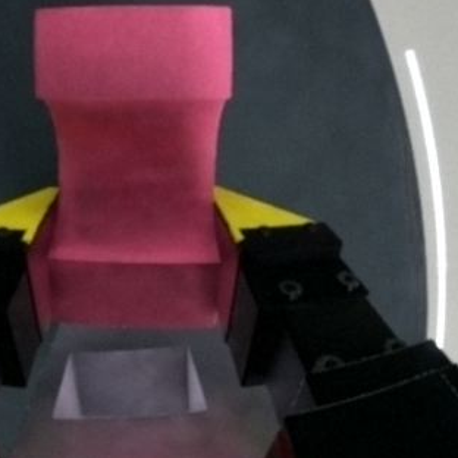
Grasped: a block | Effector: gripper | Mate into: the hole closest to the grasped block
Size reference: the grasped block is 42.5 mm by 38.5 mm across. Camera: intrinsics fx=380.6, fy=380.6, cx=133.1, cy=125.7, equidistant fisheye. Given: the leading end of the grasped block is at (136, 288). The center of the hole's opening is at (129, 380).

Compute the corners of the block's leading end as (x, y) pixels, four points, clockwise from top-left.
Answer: (78, 257), (200, 259), (215, 327), (50, 321)
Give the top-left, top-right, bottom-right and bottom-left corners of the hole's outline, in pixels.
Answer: (70, 352), (187, 345), (207, 409), (52, 418)
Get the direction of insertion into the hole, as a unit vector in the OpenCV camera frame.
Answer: [0.07, 1.00, -0.05]
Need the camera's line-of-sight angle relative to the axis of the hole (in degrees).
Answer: 55°
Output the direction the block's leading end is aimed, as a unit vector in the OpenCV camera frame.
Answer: [0.00, 0.99, 0.13]
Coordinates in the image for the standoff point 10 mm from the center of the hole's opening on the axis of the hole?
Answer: (126, 356)
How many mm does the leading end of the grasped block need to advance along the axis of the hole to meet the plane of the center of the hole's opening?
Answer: 35.8 mm
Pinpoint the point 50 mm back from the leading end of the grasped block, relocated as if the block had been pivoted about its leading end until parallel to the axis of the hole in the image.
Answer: (123, 121)
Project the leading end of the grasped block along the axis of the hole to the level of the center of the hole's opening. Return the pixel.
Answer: (143, 383)
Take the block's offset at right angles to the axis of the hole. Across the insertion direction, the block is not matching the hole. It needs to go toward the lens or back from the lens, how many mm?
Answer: Back from the lens, 3.1 mm.
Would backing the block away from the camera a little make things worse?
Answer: No
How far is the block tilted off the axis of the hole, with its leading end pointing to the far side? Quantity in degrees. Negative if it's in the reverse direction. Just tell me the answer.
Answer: 11
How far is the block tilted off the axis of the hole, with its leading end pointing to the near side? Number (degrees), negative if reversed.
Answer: -11
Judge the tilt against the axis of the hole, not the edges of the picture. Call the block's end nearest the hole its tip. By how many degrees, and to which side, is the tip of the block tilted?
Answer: 4° to the left
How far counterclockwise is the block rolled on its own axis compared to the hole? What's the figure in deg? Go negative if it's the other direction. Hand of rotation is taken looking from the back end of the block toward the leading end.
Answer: -4
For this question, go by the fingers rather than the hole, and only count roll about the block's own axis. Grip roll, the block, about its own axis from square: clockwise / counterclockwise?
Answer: clockwise
